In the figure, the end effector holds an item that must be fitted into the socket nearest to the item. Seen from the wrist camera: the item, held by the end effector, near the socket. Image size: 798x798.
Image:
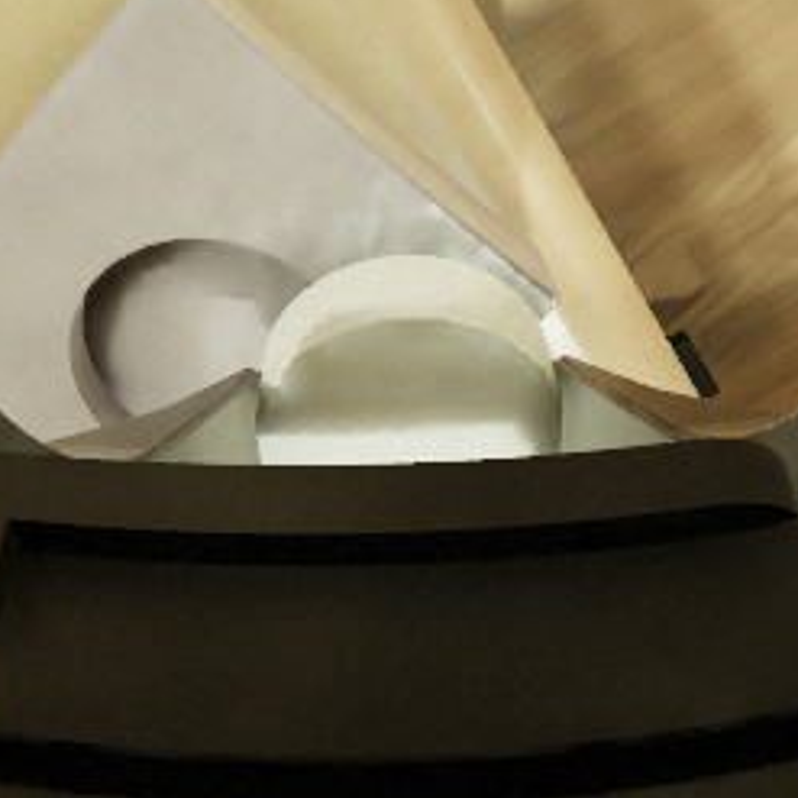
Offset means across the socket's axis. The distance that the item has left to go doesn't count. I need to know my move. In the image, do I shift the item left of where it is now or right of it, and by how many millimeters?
Left of it, 31.6 mm

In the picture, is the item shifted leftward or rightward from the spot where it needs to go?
It's shifted rightward.

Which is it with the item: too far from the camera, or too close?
Too close to the camera, 5.5 mm.

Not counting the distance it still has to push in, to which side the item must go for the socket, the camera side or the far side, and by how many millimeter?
To the far side, 5.5 mm.

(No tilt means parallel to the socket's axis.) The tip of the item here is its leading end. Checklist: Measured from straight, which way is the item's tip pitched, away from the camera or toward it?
The tip is pitched 5.4° toward the camera.
